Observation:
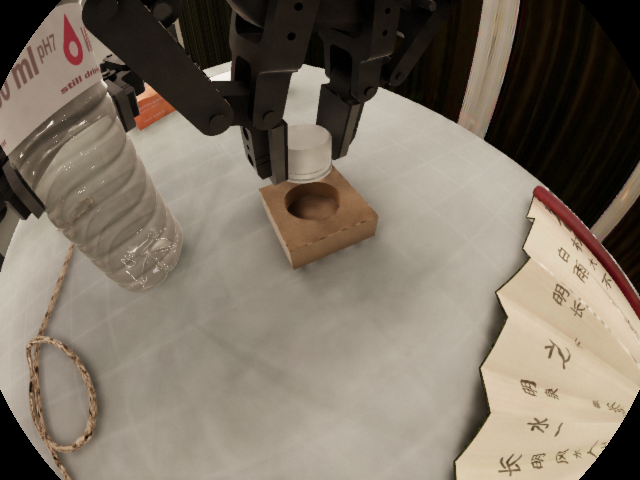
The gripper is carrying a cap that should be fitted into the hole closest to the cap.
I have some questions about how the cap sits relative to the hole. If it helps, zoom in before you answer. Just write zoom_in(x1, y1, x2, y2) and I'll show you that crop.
zoom_in(240, 110, 400, 270)
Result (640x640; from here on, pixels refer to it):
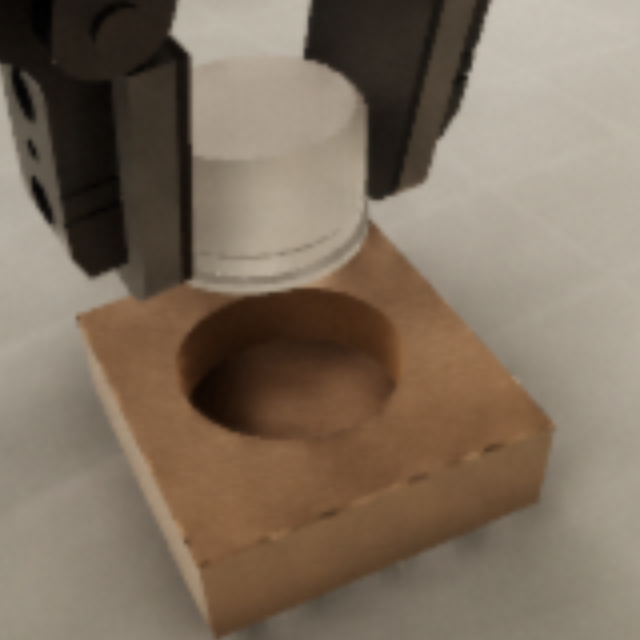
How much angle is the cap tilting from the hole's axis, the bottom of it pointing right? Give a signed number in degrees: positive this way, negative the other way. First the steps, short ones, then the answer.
Bottom at [252, 218]
10 mm back along its center line: [248, 158]
If it were straight, that would be at [246, 156]
The difference has a component of 2.3 px right
At about 7.74 px/mm, that's 2.3 / 7.74 = 0.3 mm
Its tail end leans asin(0.3 / 10) = 2° that way, so its bottom points left
Answer: -2
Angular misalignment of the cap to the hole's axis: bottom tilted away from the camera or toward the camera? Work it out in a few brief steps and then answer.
Bottom at [252, 218]
10 mm back along its center line: [248, 158]
If it were straight, that would be at [246, 156]
The difference has a component of 2.0 px toward the camera
At about 3.9 px/mm, that's 2.0 / 3.9 = 0.5 mm
Its tail end leans asin(0.5 / 10) = 3° that way, so its bottom points away from the camera
Answer: away
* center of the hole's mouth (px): [289, 356]
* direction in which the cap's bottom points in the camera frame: [0.00, 0.57, 0.82]
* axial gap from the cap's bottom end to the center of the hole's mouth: 23.9 mm
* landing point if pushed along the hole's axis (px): [264, 346]
